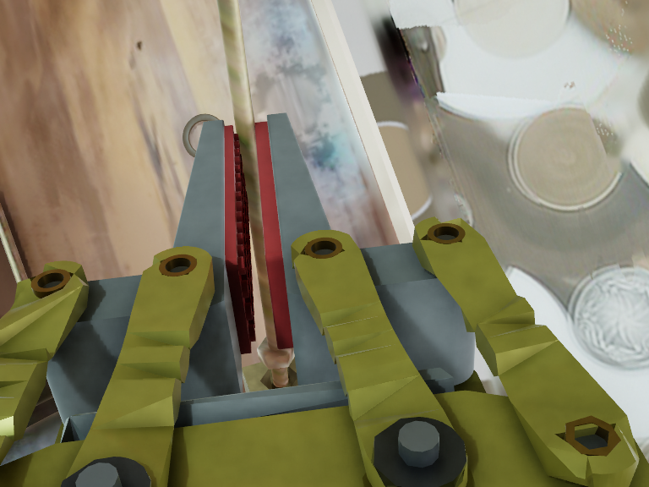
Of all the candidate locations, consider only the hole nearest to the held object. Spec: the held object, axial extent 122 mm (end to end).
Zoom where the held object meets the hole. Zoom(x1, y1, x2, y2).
zoom(150, 240, 360, 450)
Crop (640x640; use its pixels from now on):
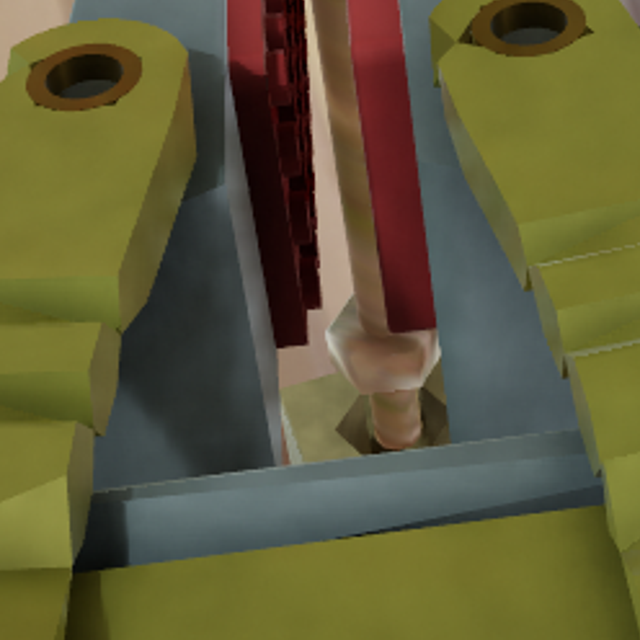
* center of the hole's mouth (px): (394, 421)
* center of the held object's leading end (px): (398, 432)
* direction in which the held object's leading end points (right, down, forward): [0.06, 0.80, 0.60]
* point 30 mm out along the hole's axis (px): (353, 169)
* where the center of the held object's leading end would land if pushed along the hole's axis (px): (400, 443)

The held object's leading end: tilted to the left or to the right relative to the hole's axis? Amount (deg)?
1° left

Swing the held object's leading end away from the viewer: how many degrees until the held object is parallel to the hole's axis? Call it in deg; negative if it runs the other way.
-6

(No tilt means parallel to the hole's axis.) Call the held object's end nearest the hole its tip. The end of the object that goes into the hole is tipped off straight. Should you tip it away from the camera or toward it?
toward

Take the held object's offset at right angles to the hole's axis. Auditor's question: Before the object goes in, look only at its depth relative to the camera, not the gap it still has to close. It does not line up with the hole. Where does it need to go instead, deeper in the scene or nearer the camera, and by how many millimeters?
Deeper in the scene, 3.4 mm
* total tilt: 6°
